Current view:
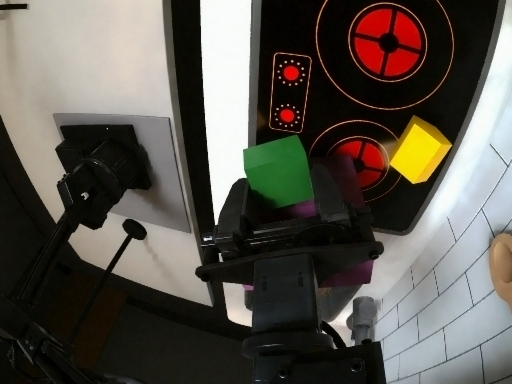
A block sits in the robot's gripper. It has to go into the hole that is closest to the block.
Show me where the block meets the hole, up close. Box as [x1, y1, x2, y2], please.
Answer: [200, 130, 340, 270]
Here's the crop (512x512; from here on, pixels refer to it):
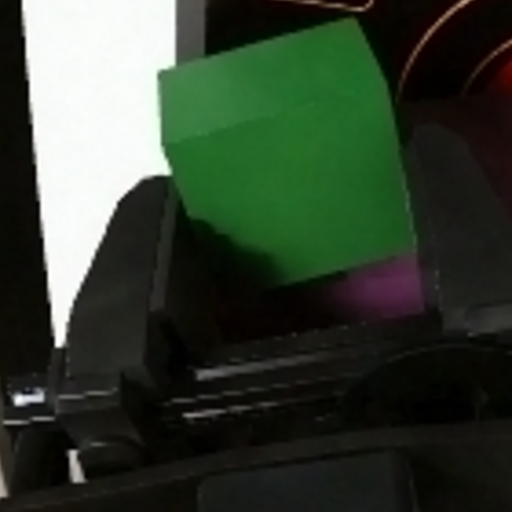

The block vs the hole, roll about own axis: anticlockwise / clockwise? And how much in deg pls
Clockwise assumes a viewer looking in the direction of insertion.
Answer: anticlockwise, 12°

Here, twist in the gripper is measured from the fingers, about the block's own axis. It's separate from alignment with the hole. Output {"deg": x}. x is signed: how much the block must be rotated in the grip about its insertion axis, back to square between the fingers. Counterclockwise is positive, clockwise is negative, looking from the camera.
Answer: {"deg": -7}

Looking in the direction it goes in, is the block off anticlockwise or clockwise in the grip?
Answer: anticlockwise

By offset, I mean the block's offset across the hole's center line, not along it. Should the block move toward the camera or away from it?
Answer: toward

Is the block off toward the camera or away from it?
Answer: away

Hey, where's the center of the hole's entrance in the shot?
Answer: x=307, y=342

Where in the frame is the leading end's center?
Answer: x=309, y=233

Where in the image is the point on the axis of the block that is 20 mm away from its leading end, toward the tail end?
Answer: x=286, y=151

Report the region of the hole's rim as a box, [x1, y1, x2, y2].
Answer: [183, 274, 425, 413]

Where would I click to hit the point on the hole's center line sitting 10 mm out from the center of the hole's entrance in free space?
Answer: x=296, y=303

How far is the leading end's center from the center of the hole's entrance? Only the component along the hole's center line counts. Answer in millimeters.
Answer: 7.2 mm

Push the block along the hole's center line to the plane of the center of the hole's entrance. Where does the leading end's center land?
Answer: x=315, y=260

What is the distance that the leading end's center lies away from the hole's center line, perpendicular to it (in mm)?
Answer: 22.4 mm
